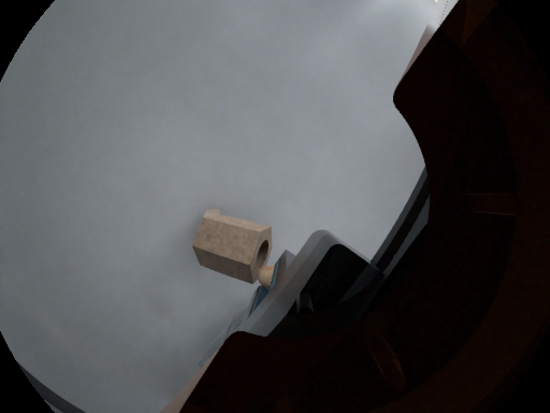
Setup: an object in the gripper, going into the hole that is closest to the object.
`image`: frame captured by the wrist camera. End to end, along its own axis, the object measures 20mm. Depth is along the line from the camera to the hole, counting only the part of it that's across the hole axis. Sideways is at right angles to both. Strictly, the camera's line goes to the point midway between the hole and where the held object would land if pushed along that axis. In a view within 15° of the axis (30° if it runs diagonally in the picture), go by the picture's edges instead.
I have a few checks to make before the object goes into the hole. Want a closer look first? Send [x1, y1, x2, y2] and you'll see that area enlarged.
[220, 220, 330, 330]
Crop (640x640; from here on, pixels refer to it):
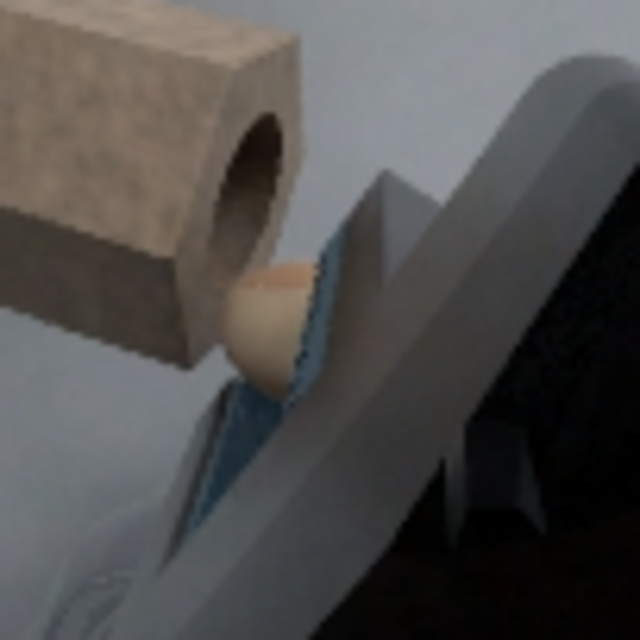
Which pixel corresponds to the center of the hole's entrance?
(247, 200)
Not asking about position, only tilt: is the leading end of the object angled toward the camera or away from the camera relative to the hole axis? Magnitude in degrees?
away, 2°
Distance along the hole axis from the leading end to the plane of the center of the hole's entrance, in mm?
3.0 mm
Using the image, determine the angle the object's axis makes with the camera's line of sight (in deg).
71°
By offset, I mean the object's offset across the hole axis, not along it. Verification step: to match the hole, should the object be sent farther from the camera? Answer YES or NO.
YES
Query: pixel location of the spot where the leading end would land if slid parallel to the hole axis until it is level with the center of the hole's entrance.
(193, 298)
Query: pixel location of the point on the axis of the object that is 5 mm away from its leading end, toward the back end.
(276, 323)
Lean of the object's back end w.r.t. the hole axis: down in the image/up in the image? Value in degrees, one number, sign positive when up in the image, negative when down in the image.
-1
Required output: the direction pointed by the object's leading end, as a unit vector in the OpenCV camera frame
[-0.93, -0.18, 0.33]
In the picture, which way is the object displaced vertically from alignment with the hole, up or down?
Down
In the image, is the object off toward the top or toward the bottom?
Bottom
